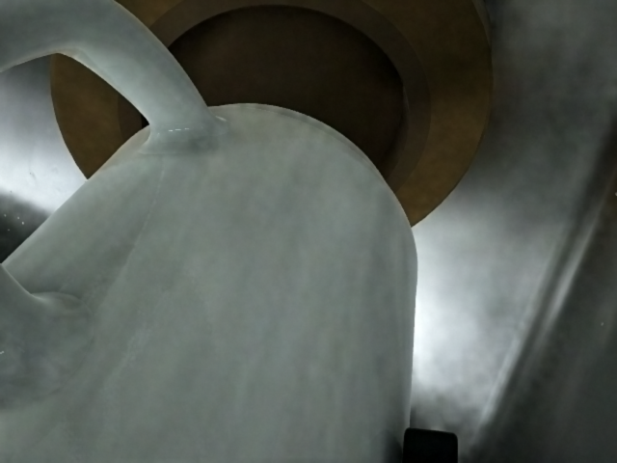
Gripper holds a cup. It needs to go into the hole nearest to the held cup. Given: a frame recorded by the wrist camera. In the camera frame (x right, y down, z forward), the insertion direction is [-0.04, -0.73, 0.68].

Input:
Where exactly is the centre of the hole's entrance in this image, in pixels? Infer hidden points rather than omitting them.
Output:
(277,136)
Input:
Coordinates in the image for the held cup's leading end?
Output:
(270,218)
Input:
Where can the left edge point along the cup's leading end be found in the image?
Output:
(152,196)
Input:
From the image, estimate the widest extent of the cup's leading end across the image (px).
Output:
258
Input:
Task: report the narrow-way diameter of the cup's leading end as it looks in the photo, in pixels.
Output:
192
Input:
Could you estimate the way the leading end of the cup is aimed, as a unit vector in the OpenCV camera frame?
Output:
[0.22, -0.63, 0.74]
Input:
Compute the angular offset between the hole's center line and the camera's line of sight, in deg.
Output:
37
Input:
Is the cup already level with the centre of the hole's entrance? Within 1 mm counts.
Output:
no
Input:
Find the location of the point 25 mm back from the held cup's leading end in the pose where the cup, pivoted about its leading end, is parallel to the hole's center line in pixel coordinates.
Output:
(269,298)
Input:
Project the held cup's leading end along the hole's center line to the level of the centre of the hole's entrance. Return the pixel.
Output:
(271,149)
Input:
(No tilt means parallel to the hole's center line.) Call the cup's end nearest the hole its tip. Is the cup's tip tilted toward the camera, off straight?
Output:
No.
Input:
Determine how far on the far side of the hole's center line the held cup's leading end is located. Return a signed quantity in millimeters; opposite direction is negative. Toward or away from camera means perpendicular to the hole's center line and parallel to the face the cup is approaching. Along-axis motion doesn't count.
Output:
+4.8
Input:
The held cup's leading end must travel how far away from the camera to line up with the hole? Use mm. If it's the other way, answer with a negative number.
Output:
-4.8
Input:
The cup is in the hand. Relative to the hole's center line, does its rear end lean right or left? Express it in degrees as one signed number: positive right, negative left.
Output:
-15
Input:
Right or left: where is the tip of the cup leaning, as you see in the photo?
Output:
right
